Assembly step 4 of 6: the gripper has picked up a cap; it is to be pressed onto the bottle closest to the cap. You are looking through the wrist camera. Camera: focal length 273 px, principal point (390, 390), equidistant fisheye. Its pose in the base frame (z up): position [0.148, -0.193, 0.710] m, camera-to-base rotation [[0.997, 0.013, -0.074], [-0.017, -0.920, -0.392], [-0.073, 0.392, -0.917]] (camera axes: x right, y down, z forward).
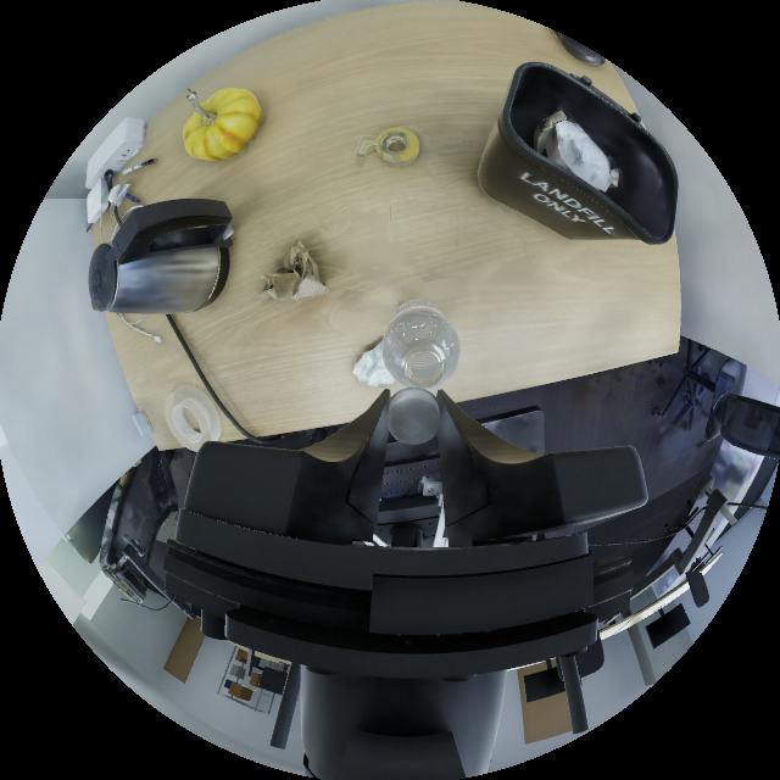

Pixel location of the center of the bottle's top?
(424, 369)

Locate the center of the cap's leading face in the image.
(413, 411)

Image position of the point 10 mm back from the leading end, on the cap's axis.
(413, 420)

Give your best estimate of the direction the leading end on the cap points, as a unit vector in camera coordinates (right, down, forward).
[0.07, -0.37, 0.93]

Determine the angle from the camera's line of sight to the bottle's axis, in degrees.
19°

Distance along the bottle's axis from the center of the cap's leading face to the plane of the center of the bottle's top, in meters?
0.0350 m

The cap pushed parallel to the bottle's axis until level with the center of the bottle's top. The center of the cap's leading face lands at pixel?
(413, 386)

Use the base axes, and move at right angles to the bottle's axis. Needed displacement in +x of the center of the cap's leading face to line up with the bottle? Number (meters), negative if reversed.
0.0067

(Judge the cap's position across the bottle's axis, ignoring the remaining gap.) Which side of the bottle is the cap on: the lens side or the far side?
the far side

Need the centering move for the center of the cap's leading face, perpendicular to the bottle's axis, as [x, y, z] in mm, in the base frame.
[6.7, 11.4, 0.0]

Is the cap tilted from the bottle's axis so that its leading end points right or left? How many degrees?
0°

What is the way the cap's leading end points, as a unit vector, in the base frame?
[0.00, -0.02, -1.00]

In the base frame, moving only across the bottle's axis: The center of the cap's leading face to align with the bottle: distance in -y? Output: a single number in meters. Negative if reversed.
-0.0114

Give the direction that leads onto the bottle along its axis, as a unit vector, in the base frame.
[0.00, 0.00, -1.00]
